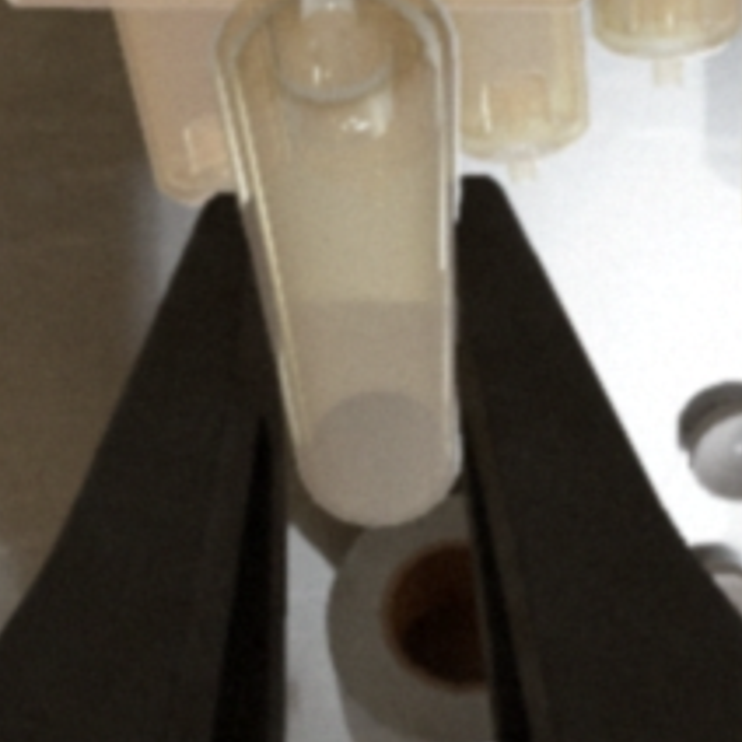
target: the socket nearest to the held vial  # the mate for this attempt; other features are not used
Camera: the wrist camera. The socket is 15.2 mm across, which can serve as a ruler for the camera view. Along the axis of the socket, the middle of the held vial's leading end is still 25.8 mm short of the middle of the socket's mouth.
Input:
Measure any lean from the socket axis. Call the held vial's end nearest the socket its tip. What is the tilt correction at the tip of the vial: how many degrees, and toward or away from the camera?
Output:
4.2° toward the camera
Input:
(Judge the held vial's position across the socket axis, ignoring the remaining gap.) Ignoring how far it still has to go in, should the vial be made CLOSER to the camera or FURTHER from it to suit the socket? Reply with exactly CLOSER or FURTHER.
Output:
CLOSER
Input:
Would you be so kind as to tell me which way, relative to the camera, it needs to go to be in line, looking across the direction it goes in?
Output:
Toward the camera
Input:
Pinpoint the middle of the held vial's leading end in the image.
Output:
(378, 452)
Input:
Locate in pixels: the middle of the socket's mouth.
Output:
(463, 613)
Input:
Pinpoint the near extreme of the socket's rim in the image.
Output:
(470, 684)
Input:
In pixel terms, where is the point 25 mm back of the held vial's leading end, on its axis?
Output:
(359, 286)
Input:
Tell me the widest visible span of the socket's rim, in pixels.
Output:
150
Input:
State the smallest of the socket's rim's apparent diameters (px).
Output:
136
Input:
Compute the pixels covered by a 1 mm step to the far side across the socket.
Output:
9.2
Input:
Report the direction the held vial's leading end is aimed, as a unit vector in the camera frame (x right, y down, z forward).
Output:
[0.10, 0.57, 0.81]
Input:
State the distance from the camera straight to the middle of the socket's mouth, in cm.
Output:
13.4 cm
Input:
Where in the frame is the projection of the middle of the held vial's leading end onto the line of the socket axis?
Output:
(459, 479)
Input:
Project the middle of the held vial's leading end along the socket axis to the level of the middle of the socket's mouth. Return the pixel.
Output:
(394, 588)
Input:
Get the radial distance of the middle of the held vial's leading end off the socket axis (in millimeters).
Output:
7.5
